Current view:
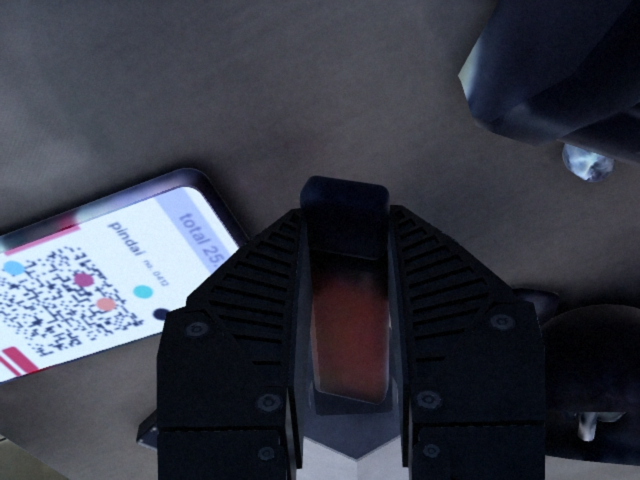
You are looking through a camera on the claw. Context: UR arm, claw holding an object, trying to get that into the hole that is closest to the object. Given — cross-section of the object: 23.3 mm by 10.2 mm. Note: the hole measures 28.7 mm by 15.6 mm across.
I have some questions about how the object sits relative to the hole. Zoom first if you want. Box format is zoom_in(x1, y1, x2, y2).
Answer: zoom_in(210, 170, 490, 450)
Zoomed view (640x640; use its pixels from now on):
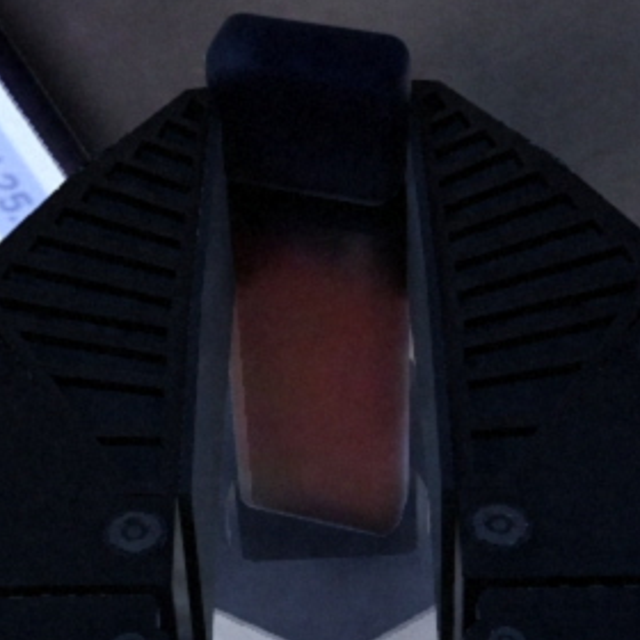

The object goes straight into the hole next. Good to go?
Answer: No. Twist the object 18° anticlockwise, as seen from its tail end. Then guide it straight in.

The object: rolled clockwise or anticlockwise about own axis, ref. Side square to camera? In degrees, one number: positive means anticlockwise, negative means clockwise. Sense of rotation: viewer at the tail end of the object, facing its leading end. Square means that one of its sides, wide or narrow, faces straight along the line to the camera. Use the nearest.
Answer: -18

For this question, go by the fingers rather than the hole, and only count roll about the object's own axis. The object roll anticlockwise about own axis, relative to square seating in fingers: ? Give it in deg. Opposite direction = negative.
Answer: -17
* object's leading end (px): (323, 502)
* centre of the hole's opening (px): (326, 511)
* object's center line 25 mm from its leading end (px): (318, 383)
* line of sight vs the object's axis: 38°
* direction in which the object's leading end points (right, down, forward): [0.05, 0.75, 0.66]
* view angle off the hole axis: 37°
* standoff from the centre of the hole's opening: 1.9 mm
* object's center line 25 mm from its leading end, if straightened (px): (316, 385)
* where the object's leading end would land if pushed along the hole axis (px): (323, 510)
